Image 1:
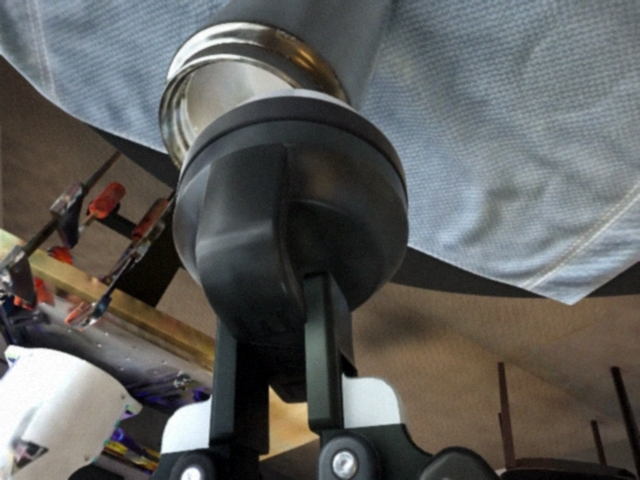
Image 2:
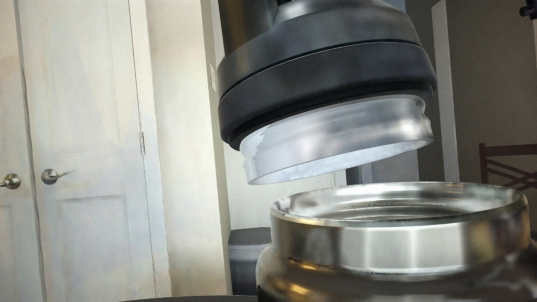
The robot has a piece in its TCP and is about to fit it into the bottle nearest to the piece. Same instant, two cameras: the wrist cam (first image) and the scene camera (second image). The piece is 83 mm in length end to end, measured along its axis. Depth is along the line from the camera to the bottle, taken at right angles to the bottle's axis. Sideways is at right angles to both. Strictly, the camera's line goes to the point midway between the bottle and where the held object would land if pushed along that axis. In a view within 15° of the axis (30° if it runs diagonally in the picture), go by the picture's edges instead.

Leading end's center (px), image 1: (296, 172)
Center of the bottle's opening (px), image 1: (244, 146)
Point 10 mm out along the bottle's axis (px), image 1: (235, 160)
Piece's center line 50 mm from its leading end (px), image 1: (290, 265)
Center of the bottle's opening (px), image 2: (386, 196)
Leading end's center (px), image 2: (337, 164)
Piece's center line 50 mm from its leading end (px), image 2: (306, 38)
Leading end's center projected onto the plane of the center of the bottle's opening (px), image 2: (340, 190)
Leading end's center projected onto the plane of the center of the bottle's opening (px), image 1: (301, 158)
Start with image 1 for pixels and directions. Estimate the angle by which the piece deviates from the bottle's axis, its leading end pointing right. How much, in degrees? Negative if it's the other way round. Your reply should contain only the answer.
-10.4
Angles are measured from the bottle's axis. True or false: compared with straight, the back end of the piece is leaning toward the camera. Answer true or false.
true
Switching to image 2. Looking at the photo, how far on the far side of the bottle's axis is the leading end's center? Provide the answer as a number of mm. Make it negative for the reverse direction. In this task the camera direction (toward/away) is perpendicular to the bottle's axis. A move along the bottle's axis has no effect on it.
19.2
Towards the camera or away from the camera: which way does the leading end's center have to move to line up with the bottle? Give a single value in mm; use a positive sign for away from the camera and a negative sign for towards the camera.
-19.2
